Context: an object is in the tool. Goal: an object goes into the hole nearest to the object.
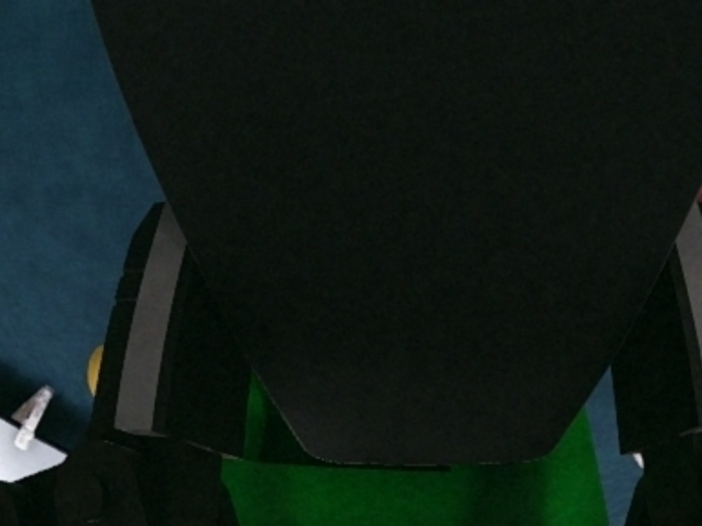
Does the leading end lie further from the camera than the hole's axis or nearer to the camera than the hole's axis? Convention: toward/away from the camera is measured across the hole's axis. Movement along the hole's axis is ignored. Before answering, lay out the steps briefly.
Leading end at (429, 418), hole at (354, 421)
Gap along the axis ≈ 8.3 mm
Pushed straight in, it lands at (425, 434)
Its miss has a component of 2.9 px nearer to the camera
Scale that way ≈ 3.65 px/mm
Offset = 2.9 / 3.65 = 0.8 mm
=> Nearer

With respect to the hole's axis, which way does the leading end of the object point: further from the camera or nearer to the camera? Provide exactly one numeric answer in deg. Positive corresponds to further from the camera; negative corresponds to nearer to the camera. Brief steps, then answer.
If it were straight, the object would be seen about 30° from end-on
It's seen about 25° from end-on
Its rear end leans 30 - 25 = 5° nearer to the camera, so its leading end points further from the camera
=> +5

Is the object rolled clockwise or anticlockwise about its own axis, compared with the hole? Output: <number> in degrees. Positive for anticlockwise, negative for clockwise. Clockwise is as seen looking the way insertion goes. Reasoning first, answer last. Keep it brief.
Across its leading end, its midline runs from (334, 417) to (525, 417)
Matched to the hole, that would run from (334, 419) to (524, 415)
So it's rolled about 1° clockwise
=> -1

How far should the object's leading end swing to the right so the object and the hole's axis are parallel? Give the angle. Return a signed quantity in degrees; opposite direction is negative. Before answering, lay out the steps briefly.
Leading end at (429, 418)
50 mm back along its center line: (429, 266)
If it were straight, that would be at (477, 253)
The difference has a component of 46.3 px to the left
At about 6.97 px/mm, that's 46.3 / 6.97 = 6.6 mm
Its rear end leans asin(6.6 / 50) = 8° that way, so its leading end points to the right
=> -8

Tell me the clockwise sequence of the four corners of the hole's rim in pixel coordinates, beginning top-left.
(253, 372), (461, 384), (468, 472), (237, 459)

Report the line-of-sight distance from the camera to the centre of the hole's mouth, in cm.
11.7 cm

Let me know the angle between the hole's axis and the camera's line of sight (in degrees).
28 degrees

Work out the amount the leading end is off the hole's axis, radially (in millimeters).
17.5 mm
